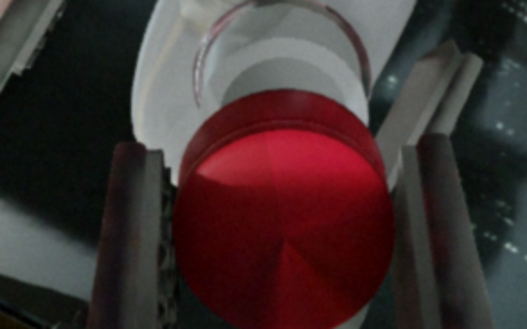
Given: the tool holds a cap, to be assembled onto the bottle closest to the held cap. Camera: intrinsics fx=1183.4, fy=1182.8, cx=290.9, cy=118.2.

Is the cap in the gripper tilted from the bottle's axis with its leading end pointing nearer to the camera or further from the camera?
Further
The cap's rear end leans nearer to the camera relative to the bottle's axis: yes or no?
Yes
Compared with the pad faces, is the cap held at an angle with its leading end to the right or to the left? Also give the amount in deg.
1 degree right
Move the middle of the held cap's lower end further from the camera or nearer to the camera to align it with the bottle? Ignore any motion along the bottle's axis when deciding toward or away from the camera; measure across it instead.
Nearer
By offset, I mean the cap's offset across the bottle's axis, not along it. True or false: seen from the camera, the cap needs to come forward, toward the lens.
True
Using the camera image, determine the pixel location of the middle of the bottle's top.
[283, 119]
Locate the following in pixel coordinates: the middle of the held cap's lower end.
[283, 189]
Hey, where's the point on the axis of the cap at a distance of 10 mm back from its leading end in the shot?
[284, 215]
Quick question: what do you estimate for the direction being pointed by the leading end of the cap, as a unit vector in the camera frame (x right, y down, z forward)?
[-0.02, -0.30, 0.95]
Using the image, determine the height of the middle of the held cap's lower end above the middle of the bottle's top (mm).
6.8
